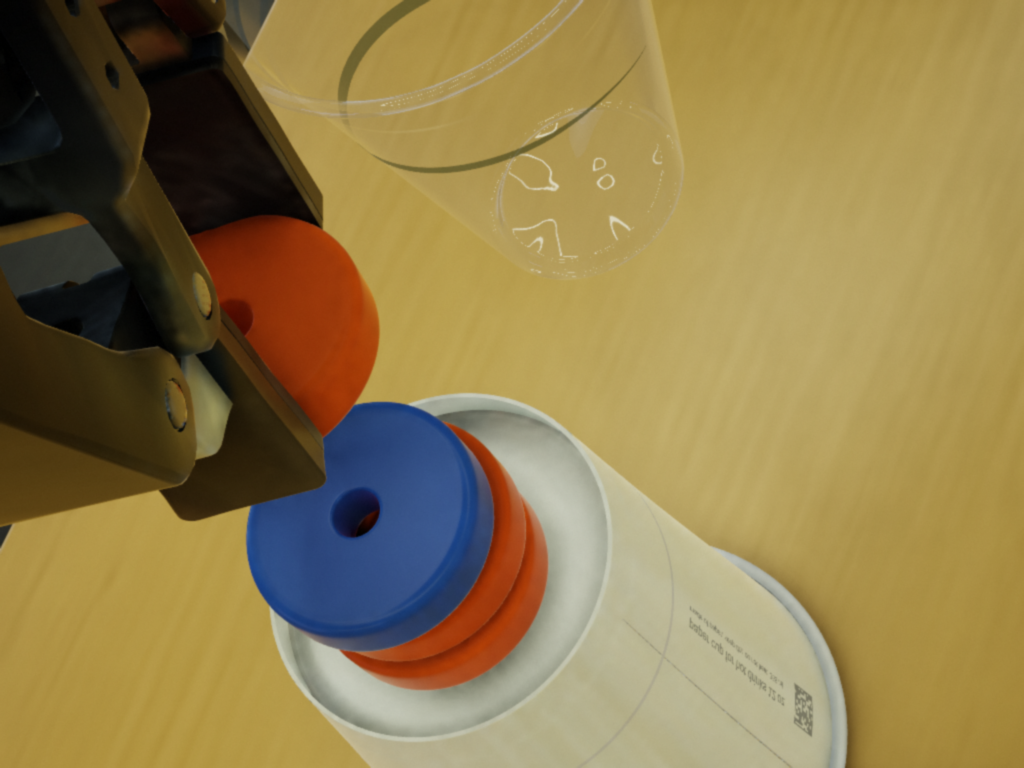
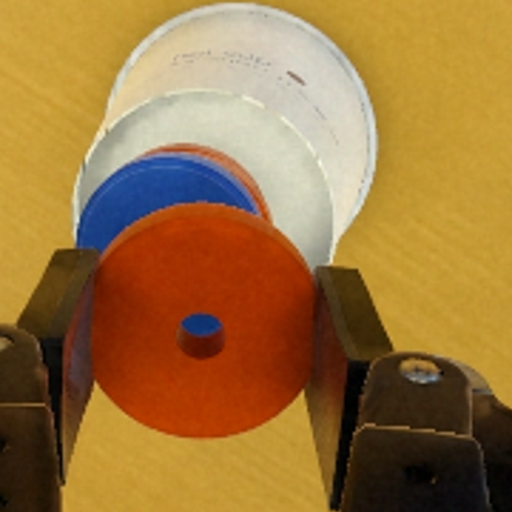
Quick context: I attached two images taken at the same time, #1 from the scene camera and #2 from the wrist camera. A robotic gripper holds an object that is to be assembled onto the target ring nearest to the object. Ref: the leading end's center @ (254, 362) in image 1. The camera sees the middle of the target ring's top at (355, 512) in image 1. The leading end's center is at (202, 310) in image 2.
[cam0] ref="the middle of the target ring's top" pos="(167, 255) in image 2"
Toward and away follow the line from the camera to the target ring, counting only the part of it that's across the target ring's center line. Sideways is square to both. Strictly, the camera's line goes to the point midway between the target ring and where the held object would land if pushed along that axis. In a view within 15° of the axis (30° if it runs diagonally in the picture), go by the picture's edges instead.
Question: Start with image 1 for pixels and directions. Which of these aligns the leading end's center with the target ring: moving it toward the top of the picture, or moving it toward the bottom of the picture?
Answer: Down
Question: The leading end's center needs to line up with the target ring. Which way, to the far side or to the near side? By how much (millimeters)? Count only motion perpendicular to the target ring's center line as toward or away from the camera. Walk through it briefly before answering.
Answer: Image 1: leading end at (254, 362), target ring at (355, 512)
Image 2: leading end at (202, 310), target ring at (167, 255)
Let g be the gap along the axis, d the offset away from image 1's camera, and s the offset downward in image 1
s ≈ -5.9 mm
In image 1 it looks 24.0 mm out along the axis: 0.56 g + 0.83 d + 0.02 s = 24.0
In image 2 it looks 5.2 mm out along the axis: 0.3 g - 0.84 d - 0.45 s = 5.2
Solving: g = 31.1 mm, d = 8.1 mm
So: 8.1 mm to the near side
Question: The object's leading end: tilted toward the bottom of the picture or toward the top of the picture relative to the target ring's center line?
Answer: Down
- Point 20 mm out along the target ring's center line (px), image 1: (295, 458)
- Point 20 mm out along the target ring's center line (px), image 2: (151, 286)
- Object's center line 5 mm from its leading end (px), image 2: (201, 323)
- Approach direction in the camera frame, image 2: [0.13, -0.28, 0.95]
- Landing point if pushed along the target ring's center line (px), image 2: (220, 258)
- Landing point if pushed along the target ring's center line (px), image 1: (348, 452)
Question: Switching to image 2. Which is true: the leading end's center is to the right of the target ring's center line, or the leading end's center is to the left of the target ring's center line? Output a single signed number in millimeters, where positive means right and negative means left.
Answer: 9.4
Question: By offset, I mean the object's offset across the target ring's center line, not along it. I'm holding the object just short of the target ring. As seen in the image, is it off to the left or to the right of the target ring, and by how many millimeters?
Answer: To the right, 9.4 mm
